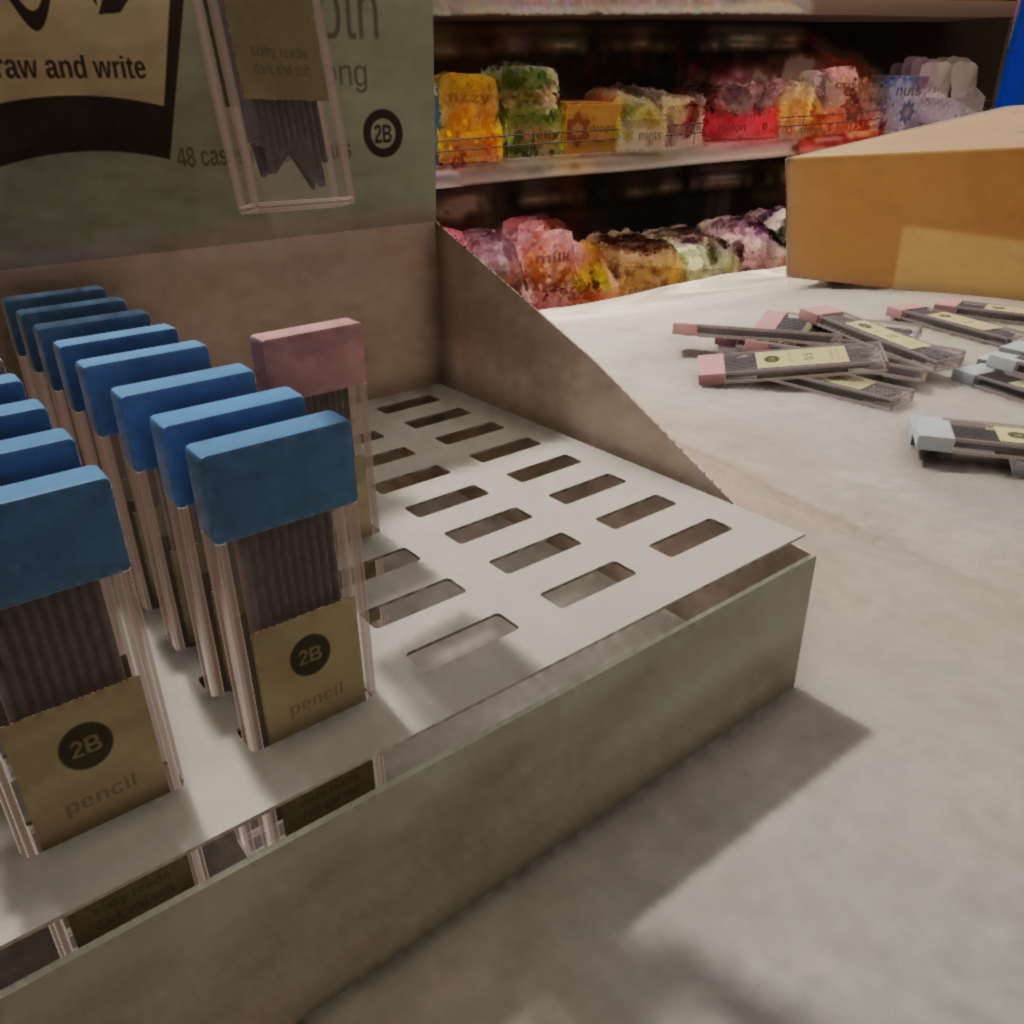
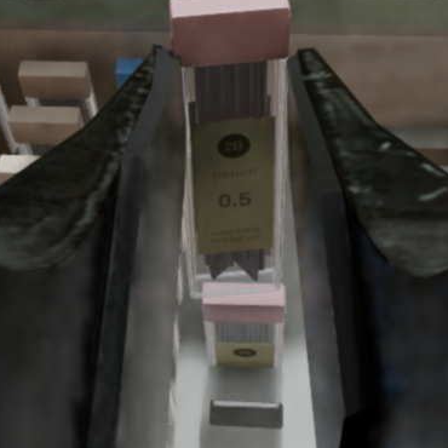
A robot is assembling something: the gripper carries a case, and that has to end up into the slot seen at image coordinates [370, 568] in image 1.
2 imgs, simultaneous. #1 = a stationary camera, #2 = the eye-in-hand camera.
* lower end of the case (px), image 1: (299, 209)
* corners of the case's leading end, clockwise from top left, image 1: (236, 215), (255, 210), (358, 202), (338, 207)
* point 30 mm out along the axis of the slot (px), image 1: (354, 406)
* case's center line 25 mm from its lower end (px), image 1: (261, 21)
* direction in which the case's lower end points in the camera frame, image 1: [0.14, 0.95, 0.30]
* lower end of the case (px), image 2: (234, 284)
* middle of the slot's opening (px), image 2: (246, 414)
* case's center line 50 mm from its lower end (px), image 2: (231, 108)
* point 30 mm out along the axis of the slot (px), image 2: (245, 373)
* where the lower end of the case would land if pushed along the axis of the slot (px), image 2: (238, 380)
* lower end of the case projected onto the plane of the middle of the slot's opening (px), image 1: (340, 555)
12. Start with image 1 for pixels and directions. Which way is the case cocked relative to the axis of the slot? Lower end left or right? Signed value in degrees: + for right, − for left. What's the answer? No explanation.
+5
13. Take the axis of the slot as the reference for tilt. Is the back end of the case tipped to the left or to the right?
left
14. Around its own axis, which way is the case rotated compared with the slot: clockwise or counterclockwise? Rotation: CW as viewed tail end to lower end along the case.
counterclockwise
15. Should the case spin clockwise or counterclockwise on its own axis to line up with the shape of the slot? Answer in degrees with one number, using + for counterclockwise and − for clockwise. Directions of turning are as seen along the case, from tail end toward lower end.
-9
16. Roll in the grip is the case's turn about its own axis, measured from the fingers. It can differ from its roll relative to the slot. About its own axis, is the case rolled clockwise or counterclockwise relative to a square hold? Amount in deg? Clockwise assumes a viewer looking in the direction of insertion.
counterclockwise, 7°
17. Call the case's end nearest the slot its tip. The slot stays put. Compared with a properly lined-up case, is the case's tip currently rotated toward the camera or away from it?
The tip is rotated 11° toward the camera.
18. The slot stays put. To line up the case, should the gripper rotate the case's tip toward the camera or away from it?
Rotate the tip 11° away from the camera.
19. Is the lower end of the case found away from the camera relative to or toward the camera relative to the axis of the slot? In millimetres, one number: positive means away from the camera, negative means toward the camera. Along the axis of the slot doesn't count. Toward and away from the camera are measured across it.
+6.0
